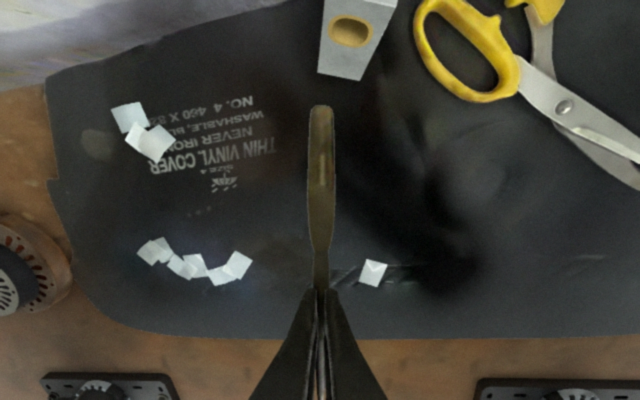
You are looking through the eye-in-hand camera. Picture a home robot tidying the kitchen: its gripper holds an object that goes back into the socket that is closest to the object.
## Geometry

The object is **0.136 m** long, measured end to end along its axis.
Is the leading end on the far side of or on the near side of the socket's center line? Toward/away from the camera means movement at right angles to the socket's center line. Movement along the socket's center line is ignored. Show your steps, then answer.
Leading end at [321, 109], socket at [349, 32]
Gap along the axis ≈ 30.7 mm
Pushed straight in, it lands at [330, 49]
Its miss has a component of 20.3 px to the far side
Scale that way ≈ 1.5 px/mm
Offset = 20.3 / 1.5 = 13.5 mm
So: Far side

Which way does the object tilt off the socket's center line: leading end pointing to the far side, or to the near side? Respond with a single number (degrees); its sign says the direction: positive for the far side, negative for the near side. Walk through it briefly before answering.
If it were straight, the object would be seen about 68° from end-on
It's seen about 58° from end-on
Its tail end leans 68 - 58 = 10° to the near side, so its leading end points to the far side
So: 10

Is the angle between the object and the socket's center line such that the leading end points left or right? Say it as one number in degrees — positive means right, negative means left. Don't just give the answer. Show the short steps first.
Leading end at [321, 109]
50 mm back along its center line: [321, 203]
If it were straight, that would be at [307, 203]
The difference has a component of 13.9 px right
At about 1.97 px/mm, that's 13.9 / 1.97 = 7.1 mm
Its tail end leans asin(7.1 / 50) = 8° that way, so its leading end points left
So: -8
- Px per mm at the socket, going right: 2.2
